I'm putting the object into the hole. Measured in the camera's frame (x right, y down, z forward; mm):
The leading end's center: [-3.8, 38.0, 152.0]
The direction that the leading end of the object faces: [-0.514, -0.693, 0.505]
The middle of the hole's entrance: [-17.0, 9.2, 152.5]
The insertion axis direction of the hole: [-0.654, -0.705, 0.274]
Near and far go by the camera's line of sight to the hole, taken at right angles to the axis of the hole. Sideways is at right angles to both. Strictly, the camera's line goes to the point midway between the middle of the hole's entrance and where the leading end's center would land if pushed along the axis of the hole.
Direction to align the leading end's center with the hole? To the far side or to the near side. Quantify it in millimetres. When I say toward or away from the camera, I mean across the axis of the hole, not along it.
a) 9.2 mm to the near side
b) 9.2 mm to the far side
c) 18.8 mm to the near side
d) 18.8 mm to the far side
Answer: a

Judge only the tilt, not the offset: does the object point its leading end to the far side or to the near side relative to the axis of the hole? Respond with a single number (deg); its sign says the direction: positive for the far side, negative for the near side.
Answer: 14

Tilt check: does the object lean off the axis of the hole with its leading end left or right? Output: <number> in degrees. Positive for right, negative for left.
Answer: 8

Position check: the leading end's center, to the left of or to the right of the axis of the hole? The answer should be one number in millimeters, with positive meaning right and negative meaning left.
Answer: -8.6
